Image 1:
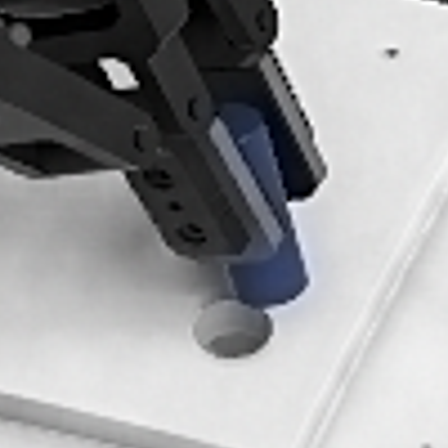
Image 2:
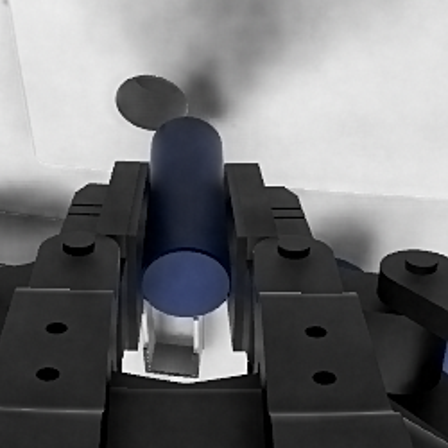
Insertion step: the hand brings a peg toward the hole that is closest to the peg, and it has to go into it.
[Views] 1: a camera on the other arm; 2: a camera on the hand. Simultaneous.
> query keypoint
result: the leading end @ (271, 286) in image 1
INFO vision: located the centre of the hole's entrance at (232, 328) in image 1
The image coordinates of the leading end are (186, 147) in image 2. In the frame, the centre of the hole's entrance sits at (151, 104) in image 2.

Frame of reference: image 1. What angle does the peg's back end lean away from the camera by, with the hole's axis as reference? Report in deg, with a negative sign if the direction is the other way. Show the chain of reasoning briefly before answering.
If it were straight, the peg would be seen about 37° from end-on
It's seen about 50° from end-on
Its back end leans 50 - 37 = 13° away from the camera, so its leading end points towards the camera
Answer: 13
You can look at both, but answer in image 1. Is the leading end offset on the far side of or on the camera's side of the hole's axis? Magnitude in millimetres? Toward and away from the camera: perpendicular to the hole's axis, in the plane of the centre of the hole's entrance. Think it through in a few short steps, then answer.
Image 1: leading end at (271, 286), hole at (232, 328)
Image 2: leading end at (186, 147), hole at (151, 104)
Let g be the gap along the axis, d the offset away from image 1's camera, and s the offset to the right in image 1
s ≈ 8.6 mm
In image 1 it looks 9.5 mm out along the axis: 0.58 g + 0.81 d - 0.01 s = 9.5
In image 2 it looks 7.4 mm out along the axis: 0.67 g - 0.44 d + 0.59 s = 7.4
Solving: g = 7.6 mm, d = 6.4 mm
Answer: far side, 6.4 mm
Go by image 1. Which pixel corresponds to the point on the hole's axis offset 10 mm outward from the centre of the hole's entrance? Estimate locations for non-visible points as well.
(230, 303)
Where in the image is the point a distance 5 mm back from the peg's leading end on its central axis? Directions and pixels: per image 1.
(266, 270)
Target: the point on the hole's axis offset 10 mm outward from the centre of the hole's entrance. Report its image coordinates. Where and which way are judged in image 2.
(143, 133)
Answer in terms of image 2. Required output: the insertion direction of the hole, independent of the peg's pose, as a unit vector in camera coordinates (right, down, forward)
[0.11, -0.57, 0.82]
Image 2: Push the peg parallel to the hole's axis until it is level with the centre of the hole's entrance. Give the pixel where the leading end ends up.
(191, 124)
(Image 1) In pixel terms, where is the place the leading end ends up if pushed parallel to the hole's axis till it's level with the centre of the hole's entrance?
(271, 305)
